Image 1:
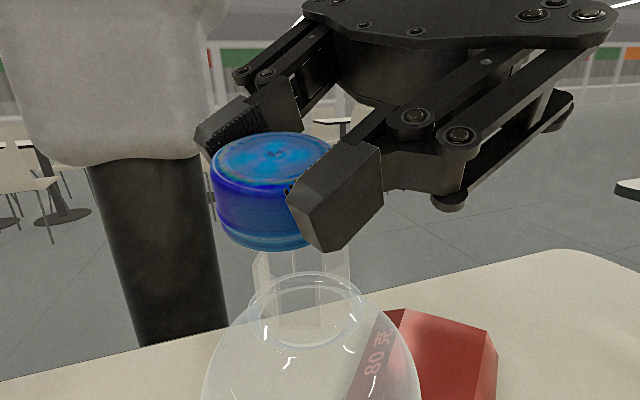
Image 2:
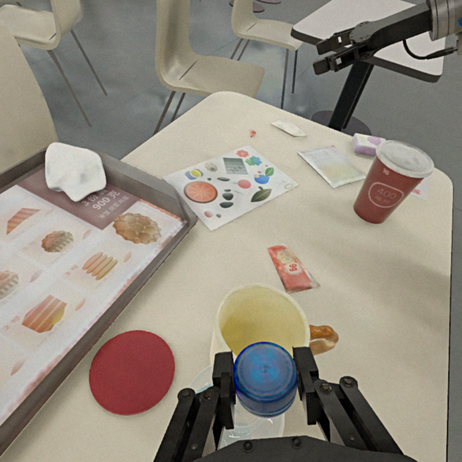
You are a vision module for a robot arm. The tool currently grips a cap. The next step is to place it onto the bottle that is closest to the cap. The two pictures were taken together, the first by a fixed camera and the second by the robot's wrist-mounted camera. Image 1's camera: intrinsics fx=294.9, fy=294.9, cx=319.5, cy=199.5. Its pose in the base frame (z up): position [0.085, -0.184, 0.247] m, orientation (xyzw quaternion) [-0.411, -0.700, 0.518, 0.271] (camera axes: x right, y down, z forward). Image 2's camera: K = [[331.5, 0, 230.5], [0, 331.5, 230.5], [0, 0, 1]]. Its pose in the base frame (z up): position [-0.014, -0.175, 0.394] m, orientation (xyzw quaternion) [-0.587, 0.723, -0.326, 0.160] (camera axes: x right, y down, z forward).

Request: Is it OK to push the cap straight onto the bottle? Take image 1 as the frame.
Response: No. Swing the cap's tail end 17° away from the viewer, pivoting on its bottom. Shift the cap 4.8 mm to the right and 6.4 mm toward the viewer. Then push it straight on.
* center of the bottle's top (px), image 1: (302, 254)
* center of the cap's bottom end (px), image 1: (280, 211)
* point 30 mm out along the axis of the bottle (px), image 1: (294, 139)
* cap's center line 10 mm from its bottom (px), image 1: (277, 180)
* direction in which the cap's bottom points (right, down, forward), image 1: [0.00, 0.81, 0.58]
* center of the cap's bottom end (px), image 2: (265, 385)
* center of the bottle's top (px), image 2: (246, 391)
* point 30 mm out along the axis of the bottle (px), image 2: (258, 371)
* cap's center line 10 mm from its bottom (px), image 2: (264, 375)
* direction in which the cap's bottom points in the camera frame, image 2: [0.10, 0.78, 0.62]
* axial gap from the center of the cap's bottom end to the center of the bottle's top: 10.3 mm
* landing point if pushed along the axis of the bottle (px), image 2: (261, 391)
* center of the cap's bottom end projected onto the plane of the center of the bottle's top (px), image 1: (283, 245)
